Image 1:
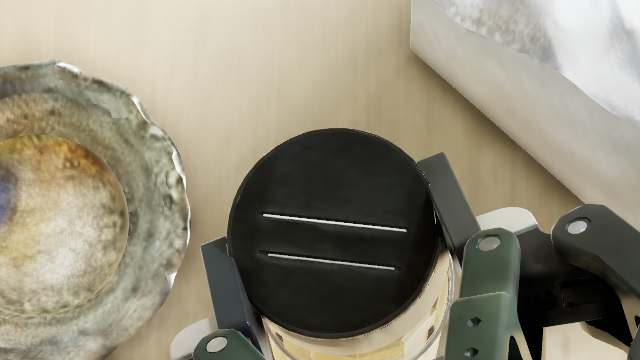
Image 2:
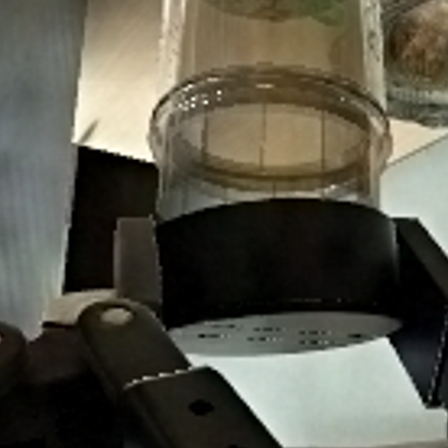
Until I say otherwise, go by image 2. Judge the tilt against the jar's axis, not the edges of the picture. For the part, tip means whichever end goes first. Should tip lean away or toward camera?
away

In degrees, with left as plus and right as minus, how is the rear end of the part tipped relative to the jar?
-6°

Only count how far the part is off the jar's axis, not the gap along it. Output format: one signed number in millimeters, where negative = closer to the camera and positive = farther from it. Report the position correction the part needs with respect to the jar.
-4.0
